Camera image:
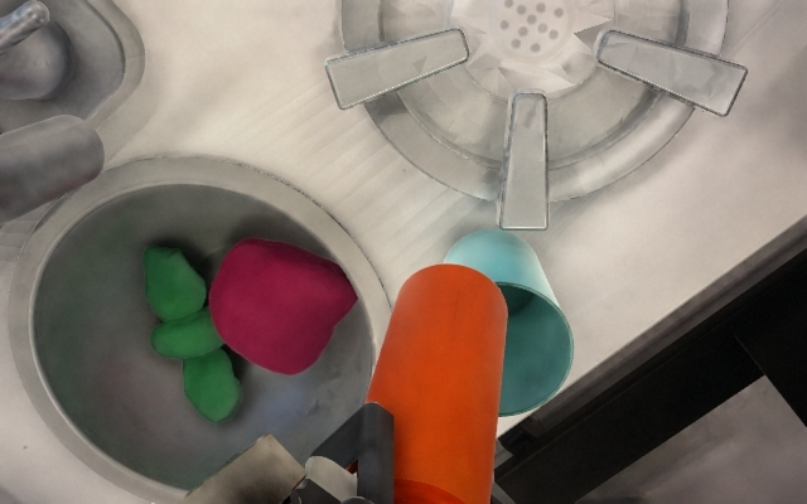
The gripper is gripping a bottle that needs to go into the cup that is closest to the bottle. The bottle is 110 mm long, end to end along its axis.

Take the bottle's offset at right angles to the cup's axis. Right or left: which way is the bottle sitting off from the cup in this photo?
left
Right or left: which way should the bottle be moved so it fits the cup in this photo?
right
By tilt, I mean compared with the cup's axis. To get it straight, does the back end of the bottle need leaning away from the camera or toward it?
Toward the camera
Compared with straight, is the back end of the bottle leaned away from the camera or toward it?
Away from the camera
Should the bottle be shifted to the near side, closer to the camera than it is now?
No
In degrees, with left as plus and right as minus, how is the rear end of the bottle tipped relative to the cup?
+7.0°
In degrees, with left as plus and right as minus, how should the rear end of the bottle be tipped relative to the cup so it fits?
-7.0°
